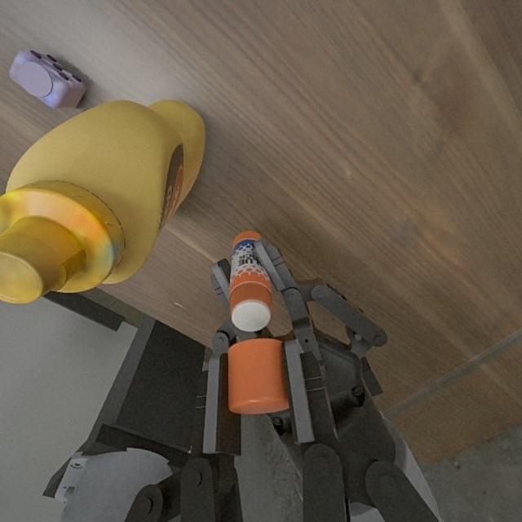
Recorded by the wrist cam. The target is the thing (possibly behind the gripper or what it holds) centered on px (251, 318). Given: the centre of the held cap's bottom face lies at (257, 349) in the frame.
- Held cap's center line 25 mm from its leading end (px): (262, 409)
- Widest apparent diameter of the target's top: 39 px
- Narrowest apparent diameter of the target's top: 30 px
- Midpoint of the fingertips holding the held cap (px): (259, 368)
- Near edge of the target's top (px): (250, 302)
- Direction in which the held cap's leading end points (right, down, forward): [-0.08, -0.79, 0.60]
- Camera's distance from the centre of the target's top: 16.2 cm
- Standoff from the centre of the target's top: 31 mm
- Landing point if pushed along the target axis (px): (254, 307)

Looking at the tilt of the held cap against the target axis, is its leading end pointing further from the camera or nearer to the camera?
Nearer

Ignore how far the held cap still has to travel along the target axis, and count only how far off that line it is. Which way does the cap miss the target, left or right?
right

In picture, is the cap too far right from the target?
Yes

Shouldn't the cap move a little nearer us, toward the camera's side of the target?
No
